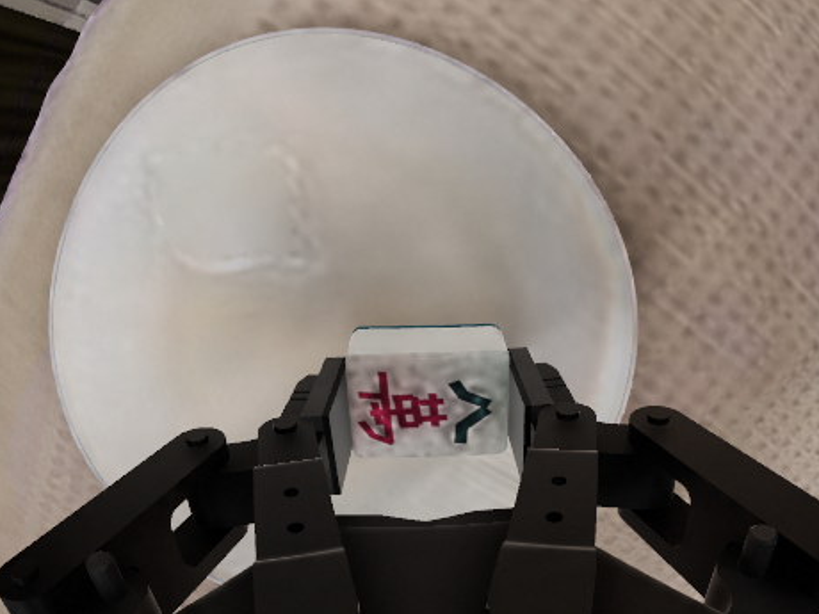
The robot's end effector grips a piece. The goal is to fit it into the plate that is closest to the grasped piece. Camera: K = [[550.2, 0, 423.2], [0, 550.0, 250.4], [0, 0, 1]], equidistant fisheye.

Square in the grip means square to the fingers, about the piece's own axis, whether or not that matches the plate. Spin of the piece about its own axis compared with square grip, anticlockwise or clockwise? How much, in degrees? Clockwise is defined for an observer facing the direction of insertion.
2° clockwise

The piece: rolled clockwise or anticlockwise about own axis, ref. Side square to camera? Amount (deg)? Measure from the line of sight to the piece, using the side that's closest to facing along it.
1° clockwise

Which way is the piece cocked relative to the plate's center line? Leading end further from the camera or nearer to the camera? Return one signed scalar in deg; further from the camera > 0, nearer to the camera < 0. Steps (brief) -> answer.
If it were straight, the piece would be seen about 22° from end-on
It's seen about 28° from end-on
Its tail end leans 28 - 22 = 6° further from the camera, so its leading end points nearer to the camera
=> -6
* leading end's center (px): (428, 375)
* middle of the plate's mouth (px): (316, 339)
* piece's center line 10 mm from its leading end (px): (429, 392)
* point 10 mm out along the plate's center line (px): (310, 349)
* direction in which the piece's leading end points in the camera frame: [-0.01, -0.26, 0.96]
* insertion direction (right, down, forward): [0.00, -0.15, 0.99]
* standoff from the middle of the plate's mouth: 17.0 mm
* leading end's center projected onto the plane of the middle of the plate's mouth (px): (427, 356)
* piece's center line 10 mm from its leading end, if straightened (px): (428, 389)
